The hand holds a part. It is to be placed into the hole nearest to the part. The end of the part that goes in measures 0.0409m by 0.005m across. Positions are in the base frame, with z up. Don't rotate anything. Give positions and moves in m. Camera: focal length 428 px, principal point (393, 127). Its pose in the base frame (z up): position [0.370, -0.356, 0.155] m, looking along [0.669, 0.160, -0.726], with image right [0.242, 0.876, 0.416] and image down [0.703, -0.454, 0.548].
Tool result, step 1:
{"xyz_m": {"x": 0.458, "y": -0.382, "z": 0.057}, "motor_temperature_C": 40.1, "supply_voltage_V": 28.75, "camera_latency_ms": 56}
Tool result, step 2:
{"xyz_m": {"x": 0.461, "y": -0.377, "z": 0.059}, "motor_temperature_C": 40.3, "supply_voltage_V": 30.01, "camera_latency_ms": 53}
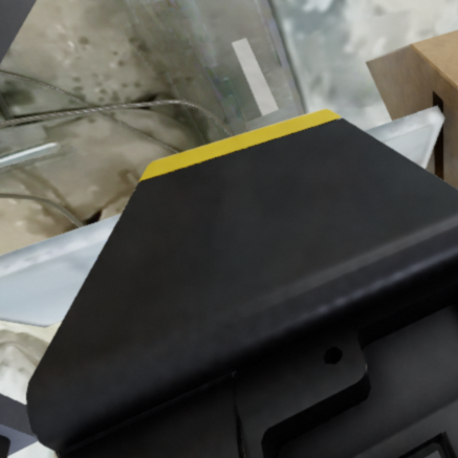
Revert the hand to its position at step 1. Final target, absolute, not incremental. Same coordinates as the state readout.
{"x": 0.458, "y": -0.382, "z": 0.057}
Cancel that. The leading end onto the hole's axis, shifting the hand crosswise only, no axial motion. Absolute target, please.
{"x": 0.461, "y": -0.377, "z": 0.062}
